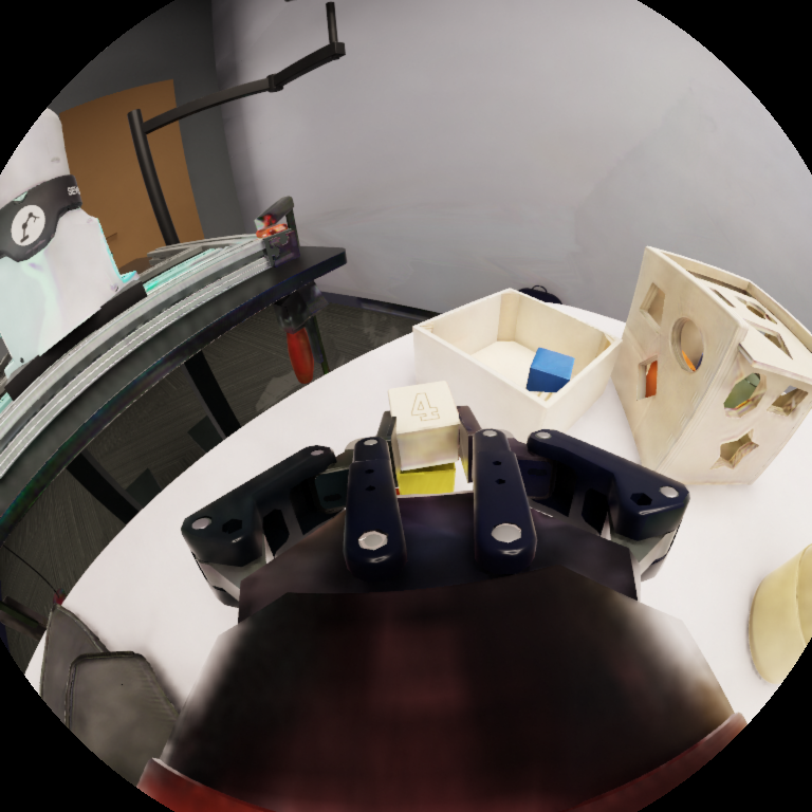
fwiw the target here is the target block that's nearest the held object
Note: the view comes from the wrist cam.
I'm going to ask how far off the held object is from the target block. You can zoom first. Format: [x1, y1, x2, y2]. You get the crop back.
[360, 380, 480, 500]
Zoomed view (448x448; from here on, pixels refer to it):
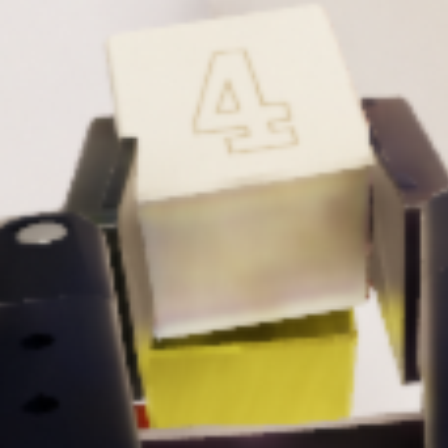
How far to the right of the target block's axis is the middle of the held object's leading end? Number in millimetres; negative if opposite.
0.5
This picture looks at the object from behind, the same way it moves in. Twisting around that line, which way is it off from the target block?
Counterclockwise.
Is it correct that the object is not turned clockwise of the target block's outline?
Yes
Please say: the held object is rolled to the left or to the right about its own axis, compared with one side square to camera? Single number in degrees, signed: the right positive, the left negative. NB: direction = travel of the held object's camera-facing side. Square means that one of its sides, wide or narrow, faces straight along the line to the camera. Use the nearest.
7
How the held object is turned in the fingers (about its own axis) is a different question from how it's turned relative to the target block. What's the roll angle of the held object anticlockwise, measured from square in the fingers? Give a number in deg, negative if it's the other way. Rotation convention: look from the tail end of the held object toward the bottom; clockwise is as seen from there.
7
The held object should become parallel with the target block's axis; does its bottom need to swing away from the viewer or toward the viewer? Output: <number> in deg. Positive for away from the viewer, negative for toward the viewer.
-1
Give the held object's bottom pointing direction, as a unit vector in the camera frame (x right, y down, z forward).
[0.09, 0.72, 0.69]
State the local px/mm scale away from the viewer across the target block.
5.4
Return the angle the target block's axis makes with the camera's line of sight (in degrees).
39°
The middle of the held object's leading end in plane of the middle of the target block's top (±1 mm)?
no
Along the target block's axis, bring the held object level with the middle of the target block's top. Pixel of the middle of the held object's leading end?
(244, 262)
